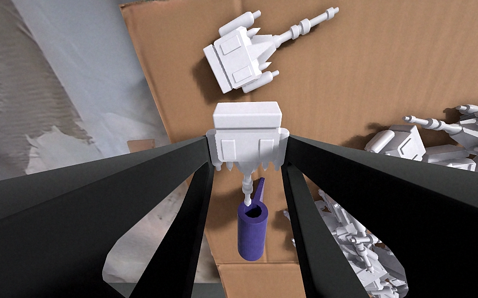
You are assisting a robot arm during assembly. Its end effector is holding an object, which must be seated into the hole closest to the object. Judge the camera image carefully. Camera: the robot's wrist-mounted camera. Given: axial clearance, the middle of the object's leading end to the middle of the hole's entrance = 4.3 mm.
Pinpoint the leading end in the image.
(247, 204)

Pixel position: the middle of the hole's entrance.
(252, 210)

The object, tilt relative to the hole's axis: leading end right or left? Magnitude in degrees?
right, 1°

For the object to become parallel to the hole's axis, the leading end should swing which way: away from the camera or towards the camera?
towards

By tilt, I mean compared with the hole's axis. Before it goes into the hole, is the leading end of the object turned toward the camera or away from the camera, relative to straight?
away

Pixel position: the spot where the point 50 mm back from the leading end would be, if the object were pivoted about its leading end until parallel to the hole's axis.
(250, 131)

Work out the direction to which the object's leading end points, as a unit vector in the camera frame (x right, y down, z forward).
[0.04, 0.80, 0.60]

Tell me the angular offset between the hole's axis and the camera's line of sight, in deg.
42°

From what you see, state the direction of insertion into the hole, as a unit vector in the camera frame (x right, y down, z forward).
[0.00, 0.89, 0.46]

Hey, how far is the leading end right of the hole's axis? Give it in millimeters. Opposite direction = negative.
-3.4

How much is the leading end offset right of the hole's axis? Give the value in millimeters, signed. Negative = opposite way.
-3.4

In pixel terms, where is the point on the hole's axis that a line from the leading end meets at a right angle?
(253, 205)

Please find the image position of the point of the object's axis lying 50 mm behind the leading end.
(247, 139)

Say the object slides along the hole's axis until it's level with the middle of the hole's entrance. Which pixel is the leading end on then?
(247, 209)
